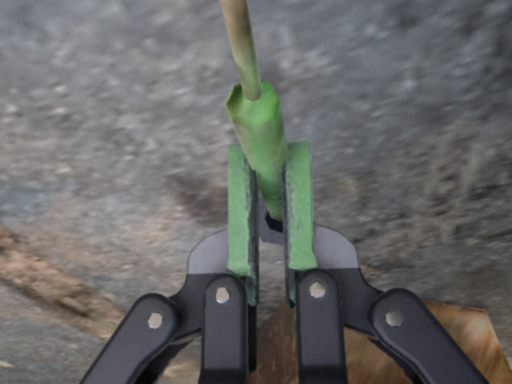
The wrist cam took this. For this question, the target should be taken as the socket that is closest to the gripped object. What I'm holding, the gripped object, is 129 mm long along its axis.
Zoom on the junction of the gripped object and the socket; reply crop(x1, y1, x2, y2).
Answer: crop(240, 160, 340, 260)
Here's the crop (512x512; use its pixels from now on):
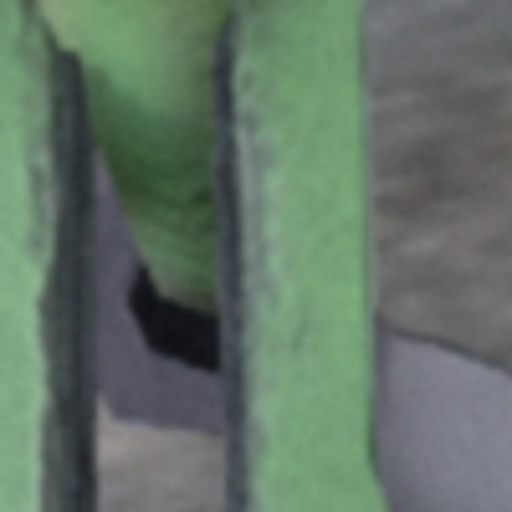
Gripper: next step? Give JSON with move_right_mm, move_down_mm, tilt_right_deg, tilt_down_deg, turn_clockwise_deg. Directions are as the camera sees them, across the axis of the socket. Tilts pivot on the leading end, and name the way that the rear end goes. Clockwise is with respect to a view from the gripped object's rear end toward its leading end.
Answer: {"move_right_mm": -0.3, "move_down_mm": 3.2, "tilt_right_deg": 6, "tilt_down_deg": 11, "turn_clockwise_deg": 0}
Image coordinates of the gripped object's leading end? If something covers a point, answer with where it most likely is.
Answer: (214,245)
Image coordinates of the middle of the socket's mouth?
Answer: (210,285)
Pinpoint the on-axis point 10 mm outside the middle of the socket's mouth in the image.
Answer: (213,277)
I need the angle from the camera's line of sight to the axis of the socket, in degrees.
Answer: 4°
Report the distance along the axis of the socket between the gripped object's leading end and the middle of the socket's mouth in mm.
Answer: Can't tell exactly from nearly end-on: roughly 0 to 12 mm. A look from the side would settle it.
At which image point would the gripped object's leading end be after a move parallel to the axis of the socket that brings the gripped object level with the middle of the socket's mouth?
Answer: (213,248)
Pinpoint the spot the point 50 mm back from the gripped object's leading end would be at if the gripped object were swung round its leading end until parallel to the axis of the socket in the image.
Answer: (240,176)
